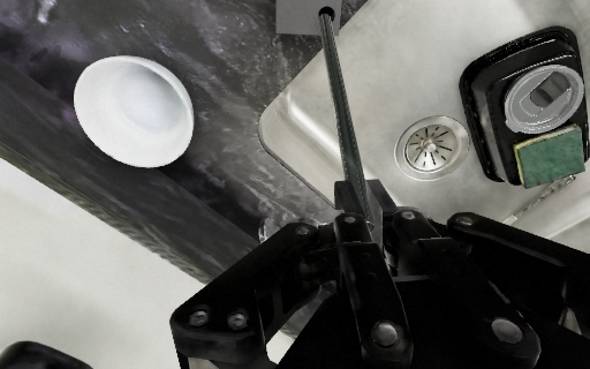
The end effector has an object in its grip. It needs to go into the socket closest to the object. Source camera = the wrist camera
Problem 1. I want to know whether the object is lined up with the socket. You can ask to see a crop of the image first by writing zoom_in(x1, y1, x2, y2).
zoom_in(260, 0, 380, 120)
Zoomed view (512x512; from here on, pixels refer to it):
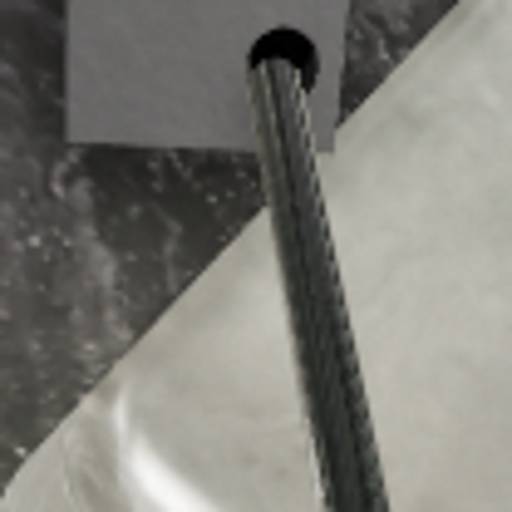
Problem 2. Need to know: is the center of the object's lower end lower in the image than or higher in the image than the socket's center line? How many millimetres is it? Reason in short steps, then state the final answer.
Leading end at [273, 84], socket at [282, 67]
Gap along the axis ≈ 3.9 mm
Pushed straight in, it lands at [273, 81]
Its miss has a component of 14.8 px down in the image
Scale that way ≈ 5.51 px/mm
Offset = 14.8 / 5.51 = 2.7 mm
Answer: 2.7 mm lower
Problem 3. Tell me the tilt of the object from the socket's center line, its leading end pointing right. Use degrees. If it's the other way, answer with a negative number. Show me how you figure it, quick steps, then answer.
Leading end at [273, 84]
50 mm back along its center line: [297, 211]
If it were straight, that would be at [277, 125]
The difference has a component of 24.2 px right
At about 5.8 px/mm, that's 24.2 / 5.8 = 4.2 mm
Its tail end leans asin(4.2 / 50) = 5° that way, so its leading end points left
Answer: -5
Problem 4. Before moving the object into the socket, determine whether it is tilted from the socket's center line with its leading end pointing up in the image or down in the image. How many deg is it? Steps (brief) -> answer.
Leading end at [273, 84]
50 mm back along its center line: [297, 211]
If it were straight, that would be at [277, 125]
The difference has a component of 87.9 px down in the image
At about 6.17 px/mm, that's 87.9 / 6.17 = 14.2 mm
Its tail end leans asin(14.2 / 50) = 16° that way, so its leading end points up in the image
Answer: 16° up
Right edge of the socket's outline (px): [318, 67]
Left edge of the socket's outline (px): [246, 66]
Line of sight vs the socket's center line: 7°
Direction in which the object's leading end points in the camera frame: [-0.03, -0.75, 0.66]
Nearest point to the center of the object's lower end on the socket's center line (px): [282, 69]
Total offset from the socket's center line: 3.2 mm
